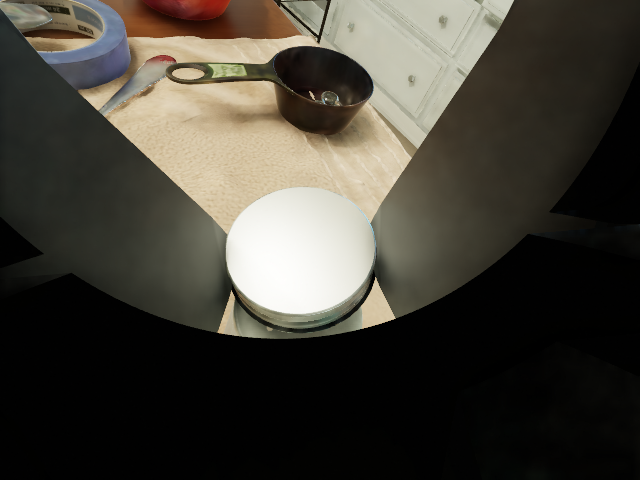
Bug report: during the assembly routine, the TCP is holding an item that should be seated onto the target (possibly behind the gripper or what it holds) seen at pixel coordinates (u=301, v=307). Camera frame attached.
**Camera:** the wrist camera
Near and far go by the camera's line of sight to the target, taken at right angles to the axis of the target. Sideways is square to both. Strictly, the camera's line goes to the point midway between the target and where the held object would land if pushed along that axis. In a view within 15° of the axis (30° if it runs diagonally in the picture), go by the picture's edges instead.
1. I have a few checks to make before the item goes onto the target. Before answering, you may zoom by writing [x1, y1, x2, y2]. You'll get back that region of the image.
[130, 110, 470, 450]
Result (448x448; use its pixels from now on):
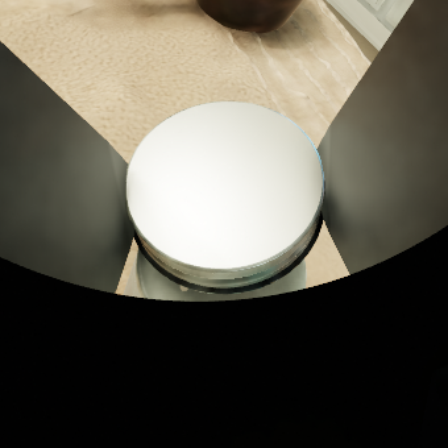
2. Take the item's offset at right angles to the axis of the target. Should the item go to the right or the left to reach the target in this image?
The right
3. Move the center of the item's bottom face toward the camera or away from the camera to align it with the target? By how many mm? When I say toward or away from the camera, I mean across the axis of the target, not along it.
11 mm toward
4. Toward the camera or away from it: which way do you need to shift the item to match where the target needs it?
Toward
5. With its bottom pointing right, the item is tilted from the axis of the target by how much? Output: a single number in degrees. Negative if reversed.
13.6
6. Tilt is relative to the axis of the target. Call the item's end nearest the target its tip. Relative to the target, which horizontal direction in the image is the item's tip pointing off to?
Right
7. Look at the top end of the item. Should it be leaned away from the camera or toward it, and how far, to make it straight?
Away from the camera, 7.5 degrees
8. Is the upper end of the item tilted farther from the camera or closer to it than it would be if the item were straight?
closer
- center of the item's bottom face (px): [227, 200]
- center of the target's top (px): [225, 259]
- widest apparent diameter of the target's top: 175 px
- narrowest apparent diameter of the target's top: 157 px
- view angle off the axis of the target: 26.6°
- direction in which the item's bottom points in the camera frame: [0.01, 0.54, 0.84]
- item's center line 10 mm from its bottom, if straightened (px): [237, 175]
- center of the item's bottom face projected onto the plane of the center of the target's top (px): [221, 213]
